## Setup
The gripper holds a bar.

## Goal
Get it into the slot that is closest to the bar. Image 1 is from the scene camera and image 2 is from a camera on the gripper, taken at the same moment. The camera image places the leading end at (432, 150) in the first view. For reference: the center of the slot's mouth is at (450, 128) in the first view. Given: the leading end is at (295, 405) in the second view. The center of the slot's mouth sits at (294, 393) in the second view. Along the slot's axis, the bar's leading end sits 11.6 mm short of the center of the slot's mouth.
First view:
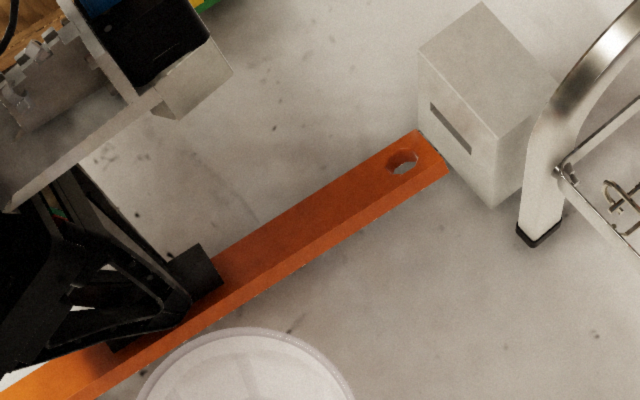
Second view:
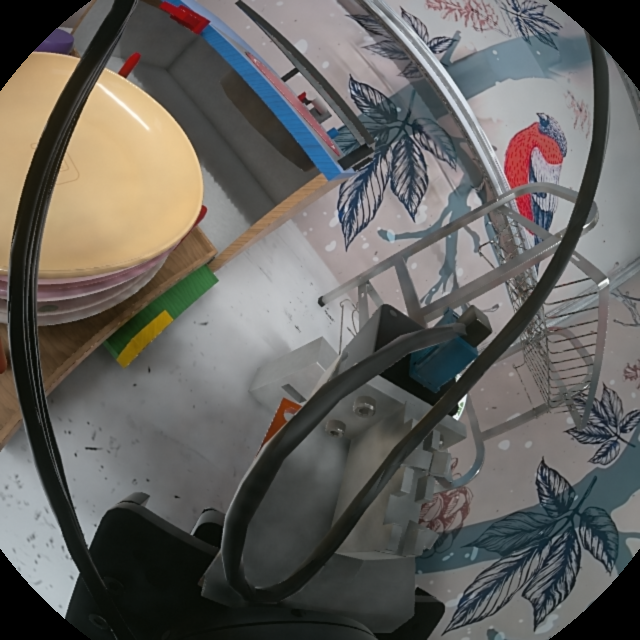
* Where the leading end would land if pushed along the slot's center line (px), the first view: (455, 132)
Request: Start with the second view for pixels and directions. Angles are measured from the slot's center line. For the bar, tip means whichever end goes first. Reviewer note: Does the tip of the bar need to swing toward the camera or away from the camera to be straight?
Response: The tip needs to swing 2° toward the camera.
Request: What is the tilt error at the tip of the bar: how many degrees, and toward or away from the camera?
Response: 2° away from the camera
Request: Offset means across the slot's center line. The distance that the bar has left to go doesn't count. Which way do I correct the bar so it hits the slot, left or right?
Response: left
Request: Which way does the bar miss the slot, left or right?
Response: right
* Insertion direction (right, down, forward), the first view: [0.78, -0.60, 0.16]
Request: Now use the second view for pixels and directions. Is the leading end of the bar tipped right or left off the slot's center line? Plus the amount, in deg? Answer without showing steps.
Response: 7 degrees right
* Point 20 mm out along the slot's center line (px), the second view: (289, 412)
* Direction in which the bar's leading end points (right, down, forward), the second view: [0.24, -0.51, 0.83]
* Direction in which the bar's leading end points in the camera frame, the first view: [0.84, -0.53, 0.08]
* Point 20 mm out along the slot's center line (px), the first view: (411, 159)
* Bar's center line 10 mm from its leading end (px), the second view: (291, 414)
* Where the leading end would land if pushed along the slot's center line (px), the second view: (297, 395)
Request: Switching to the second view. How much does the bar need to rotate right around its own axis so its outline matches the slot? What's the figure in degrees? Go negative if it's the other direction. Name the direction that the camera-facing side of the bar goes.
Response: 31
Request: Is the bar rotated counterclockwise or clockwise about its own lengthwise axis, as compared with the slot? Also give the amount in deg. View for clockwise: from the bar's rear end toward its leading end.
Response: 31 degrees counterclockwise
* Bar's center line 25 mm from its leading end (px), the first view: (378, 184)
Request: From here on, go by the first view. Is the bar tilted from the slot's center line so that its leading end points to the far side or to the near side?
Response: Near side
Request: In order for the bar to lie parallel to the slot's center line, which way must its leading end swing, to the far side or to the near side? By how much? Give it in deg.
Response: 5 degrees to the far side
